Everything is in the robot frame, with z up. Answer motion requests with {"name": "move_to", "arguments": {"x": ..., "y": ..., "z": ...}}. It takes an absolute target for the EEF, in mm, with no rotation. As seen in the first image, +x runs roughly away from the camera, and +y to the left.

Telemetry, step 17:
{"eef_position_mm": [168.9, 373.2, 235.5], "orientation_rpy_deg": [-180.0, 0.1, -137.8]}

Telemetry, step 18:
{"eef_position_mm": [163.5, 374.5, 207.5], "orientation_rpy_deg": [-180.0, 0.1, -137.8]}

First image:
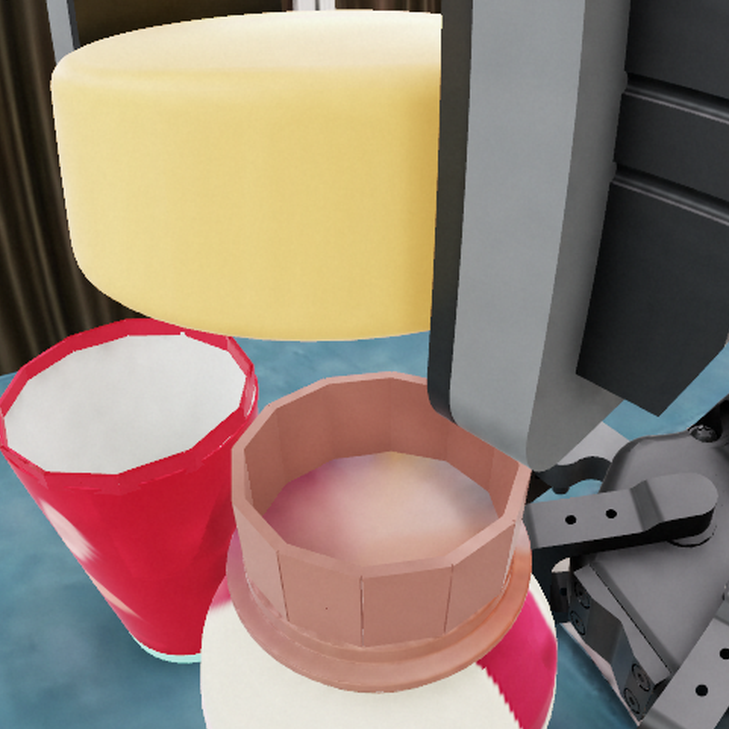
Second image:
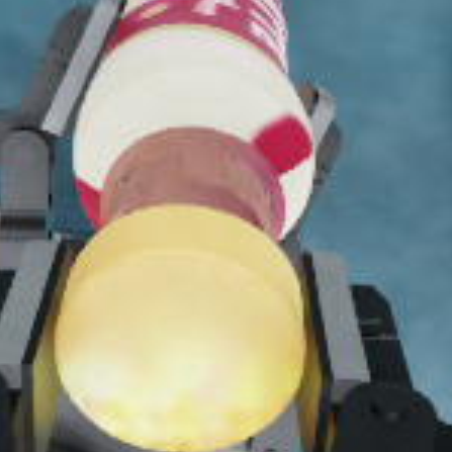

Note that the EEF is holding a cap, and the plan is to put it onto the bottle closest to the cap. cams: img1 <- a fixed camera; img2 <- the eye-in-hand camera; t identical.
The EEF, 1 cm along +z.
{"name": "move_to", "arguments": {"x": 163.5, "y": 374.5, "z": 217.5}}
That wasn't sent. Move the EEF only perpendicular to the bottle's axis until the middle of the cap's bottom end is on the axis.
{"name": "move_to", "arguments": {"x": 168.8, "y": 369.1, "z": 207.5}}
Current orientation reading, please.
[-180.0, 0.1, -137.8]
